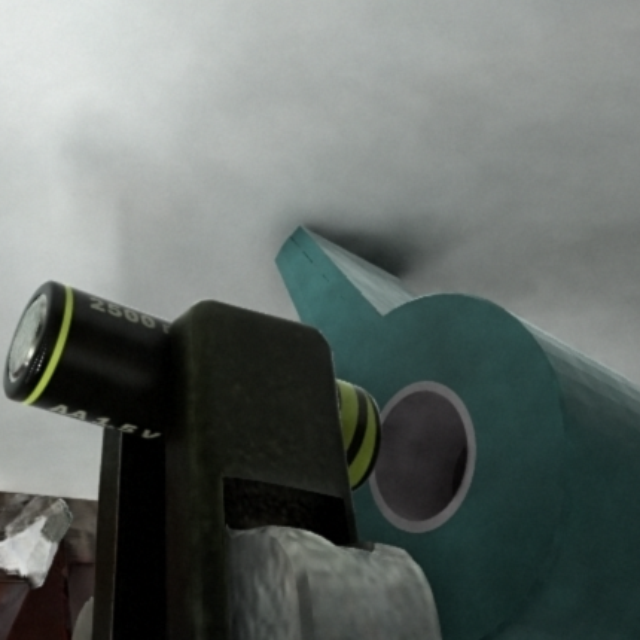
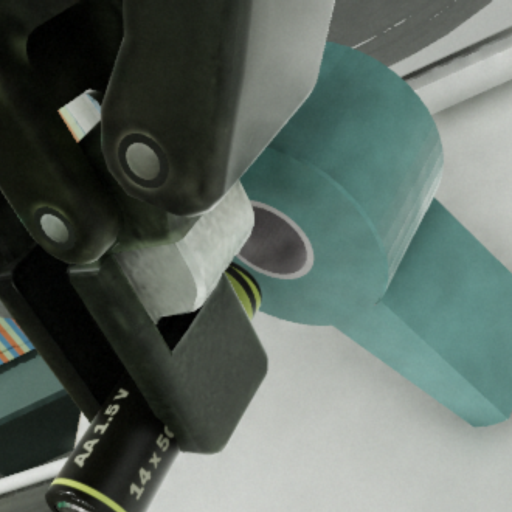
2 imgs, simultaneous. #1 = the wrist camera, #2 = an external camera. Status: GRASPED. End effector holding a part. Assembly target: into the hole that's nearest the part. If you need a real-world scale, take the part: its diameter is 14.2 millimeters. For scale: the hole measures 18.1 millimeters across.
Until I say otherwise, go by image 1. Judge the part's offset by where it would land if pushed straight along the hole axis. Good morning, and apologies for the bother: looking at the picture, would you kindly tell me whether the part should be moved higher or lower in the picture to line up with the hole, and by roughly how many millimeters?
Higher, by 1.8 mm
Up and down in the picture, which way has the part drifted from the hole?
Down
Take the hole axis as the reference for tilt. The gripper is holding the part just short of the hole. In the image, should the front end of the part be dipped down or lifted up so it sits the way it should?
down
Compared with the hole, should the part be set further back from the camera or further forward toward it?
Further back
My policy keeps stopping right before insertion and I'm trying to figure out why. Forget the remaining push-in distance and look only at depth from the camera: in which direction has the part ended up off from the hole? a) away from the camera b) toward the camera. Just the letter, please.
b
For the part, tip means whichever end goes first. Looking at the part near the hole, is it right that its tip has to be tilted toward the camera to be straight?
No
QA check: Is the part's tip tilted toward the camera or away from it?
The tip is tilted 4° toward the camera.
